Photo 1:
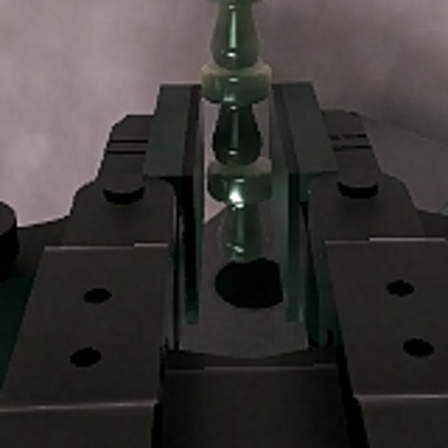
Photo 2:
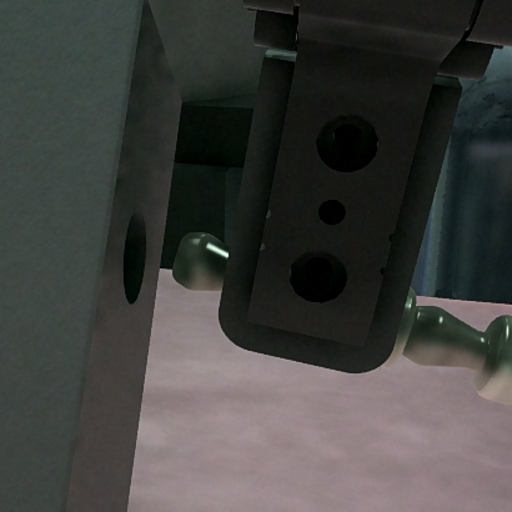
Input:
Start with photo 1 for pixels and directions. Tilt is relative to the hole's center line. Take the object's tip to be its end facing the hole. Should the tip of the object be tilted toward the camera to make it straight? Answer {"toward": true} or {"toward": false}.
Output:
{"toward": false}
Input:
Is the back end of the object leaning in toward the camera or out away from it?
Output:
away
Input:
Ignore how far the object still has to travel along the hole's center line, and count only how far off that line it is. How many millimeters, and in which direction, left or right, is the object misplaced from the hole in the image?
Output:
2 mm, left
